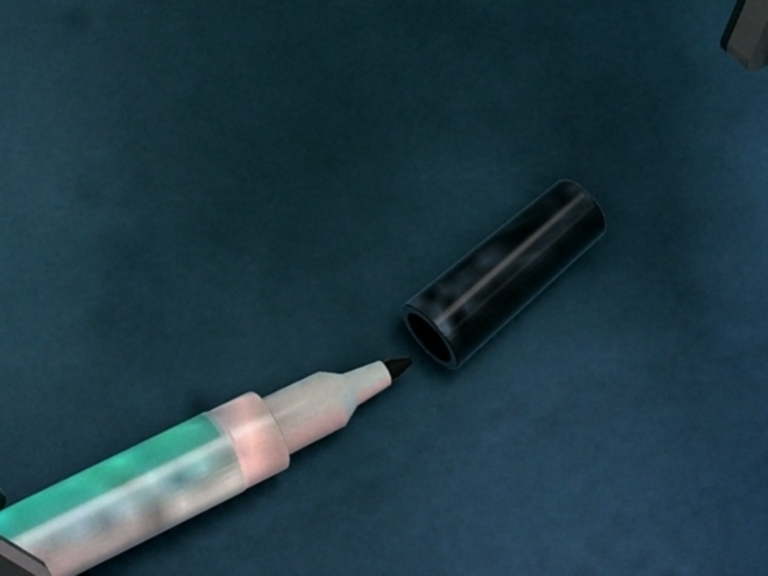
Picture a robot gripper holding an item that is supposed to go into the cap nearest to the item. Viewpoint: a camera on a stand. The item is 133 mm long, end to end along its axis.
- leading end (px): (410, 360)
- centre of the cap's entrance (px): (429, 337)
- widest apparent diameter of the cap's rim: 63 px
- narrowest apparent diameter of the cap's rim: 19 px
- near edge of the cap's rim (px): (436, 331)
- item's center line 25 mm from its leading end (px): (300, 414)
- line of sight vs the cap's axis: 72.7°
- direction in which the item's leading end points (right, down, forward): [0.85, -0.41, 0.33]
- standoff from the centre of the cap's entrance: 5 mm
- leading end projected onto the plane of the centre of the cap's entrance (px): (430, 343)
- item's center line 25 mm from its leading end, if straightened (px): (316, 441)

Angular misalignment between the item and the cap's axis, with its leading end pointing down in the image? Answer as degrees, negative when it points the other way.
13.6

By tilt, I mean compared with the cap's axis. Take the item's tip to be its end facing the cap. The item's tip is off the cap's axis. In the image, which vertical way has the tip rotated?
Down

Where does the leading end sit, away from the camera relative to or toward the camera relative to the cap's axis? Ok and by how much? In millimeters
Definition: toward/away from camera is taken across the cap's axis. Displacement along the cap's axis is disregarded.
away, 2 mm
